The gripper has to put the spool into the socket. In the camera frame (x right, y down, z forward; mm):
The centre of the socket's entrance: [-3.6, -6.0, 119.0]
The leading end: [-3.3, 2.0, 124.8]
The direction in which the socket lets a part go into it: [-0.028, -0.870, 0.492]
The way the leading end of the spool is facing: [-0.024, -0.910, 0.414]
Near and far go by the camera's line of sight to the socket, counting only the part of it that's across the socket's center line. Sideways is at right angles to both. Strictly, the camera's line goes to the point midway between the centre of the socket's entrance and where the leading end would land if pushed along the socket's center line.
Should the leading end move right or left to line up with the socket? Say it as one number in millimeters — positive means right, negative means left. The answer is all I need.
0
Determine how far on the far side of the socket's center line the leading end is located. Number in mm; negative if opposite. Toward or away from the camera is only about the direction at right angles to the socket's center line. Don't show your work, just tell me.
9
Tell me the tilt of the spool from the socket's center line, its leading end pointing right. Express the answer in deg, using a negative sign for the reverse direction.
0.2
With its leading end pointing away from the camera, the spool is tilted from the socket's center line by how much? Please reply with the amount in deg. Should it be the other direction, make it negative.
-5.0
